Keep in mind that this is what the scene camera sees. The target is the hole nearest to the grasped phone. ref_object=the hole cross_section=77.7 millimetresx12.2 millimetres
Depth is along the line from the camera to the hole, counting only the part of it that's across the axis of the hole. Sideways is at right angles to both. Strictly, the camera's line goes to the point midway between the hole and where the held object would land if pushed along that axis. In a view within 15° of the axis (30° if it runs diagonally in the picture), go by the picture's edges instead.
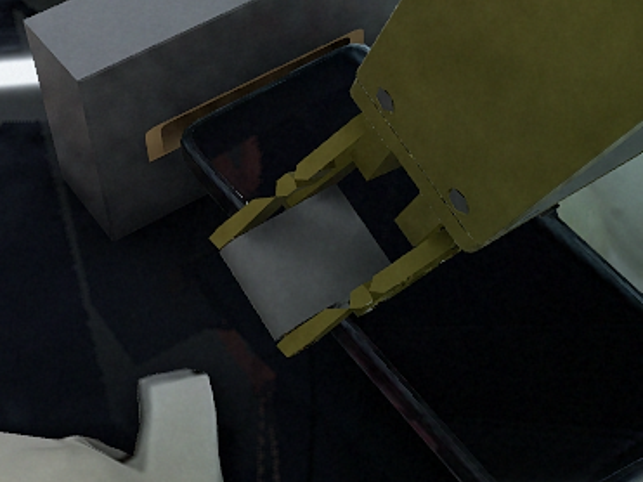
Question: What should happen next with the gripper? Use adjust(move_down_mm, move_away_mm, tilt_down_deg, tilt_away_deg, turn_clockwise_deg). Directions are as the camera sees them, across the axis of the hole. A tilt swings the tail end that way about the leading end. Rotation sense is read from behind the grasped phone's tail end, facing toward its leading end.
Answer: adjust(1.9, -1.0, -3, -4, 2)
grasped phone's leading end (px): [266, 92]
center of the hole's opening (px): [258, 92]
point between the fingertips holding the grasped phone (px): [400, 244]
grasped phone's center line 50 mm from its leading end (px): [358, 184]
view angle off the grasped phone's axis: 54 degrees
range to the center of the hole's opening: 37.2 cm
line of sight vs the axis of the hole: 50 degrees
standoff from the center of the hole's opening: 1.9 mm
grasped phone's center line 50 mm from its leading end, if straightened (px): [359, 175]
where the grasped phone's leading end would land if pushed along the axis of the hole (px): [263, 90]
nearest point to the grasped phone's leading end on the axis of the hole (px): [261, 95]
